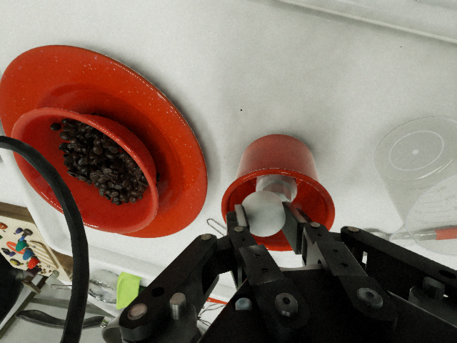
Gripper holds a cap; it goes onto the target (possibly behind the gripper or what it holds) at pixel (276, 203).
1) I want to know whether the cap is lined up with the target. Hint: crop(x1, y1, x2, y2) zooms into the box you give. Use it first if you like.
crop(210, 140, 330, 260)
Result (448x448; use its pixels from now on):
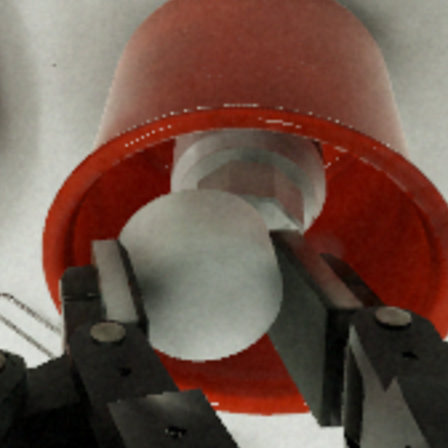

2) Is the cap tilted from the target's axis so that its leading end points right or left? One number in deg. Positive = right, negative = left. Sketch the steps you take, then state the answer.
Leading end at [192, 254]
10 mm back along its center line: [202, 286]
If it were straight, that would be at [188, 290]
The difference has a component of 13.2 px right
At about 5.24 px/mm, that's 13.2 / 5.24 = 2.5 mm
Its back end leans asin(2.5 / 10) = 14° that way, so its leading end points left
So: -14

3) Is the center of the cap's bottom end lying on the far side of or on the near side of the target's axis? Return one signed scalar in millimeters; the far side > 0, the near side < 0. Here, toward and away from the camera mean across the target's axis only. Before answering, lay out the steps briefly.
Leading end at [192, 254], target at [247, 237]
Gap along the axis ≈ 19.8 mm
Pushed straight on, it lands at [197, 193]
Its miss has a component of 40.0 px to the near side
Scale that way ≈ 3.37 px/mm
Offset = 40.0 / 3.37 = 11.9 mm
So: -11.9

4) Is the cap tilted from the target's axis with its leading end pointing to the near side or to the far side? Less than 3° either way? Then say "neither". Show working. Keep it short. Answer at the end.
Leading end at [192, 254]
10 mm back along its center line: [202, 286]
If it were straight, that would be at [188, 290]
The difference has a component of 3.7 px to the near side
At about 3.68 px/mm, that's 3.7 / 3.68 = 1.0 mm
Its back end leans asin(1.0 / 10) = 6° that way, so its leading end points to the far side
So: far side

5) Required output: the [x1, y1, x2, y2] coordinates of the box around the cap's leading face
[113, 188, 269, 315]

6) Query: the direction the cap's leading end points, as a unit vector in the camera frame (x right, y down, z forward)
[-0.06, -0.46, 0.88]
